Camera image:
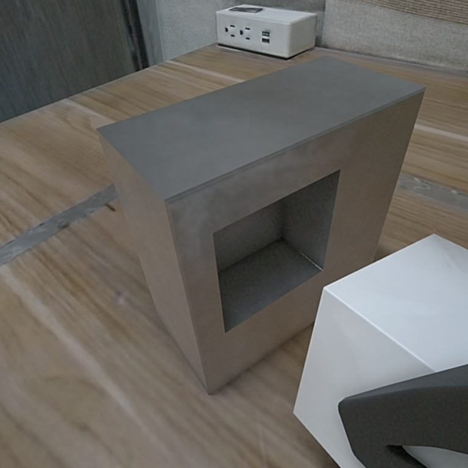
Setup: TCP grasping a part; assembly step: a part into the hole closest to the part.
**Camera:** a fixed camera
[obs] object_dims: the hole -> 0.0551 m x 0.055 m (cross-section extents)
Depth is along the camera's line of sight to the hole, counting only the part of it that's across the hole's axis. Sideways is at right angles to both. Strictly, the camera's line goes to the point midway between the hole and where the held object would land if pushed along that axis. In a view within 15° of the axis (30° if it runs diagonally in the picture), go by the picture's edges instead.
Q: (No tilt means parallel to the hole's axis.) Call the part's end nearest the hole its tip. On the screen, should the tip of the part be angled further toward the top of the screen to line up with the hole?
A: Yes
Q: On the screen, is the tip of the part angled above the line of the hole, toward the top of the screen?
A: No
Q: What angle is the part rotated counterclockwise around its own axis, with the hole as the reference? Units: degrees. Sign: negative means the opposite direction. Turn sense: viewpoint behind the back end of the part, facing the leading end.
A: -12
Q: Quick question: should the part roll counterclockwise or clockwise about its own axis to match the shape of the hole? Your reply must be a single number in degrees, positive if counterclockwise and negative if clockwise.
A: +12
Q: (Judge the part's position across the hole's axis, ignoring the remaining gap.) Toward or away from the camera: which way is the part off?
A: Away from the camera
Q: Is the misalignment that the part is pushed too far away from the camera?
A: Yes
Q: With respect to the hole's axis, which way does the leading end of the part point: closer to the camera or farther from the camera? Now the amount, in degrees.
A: farther, 4°
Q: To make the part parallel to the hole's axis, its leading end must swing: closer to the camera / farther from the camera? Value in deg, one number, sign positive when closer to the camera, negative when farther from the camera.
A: +4
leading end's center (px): (363, 322)
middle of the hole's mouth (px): (279, 255)
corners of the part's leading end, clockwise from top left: (322, 286), (433, 232), (388, 345), (292, 412)
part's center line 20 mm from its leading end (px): (419, 365)
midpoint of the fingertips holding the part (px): (407, 377)
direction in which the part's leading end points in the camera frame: [-0.58, -0.45, 0.68]
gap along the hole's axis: 37.6 mm
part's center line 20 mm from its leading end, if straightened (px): (417, 369)
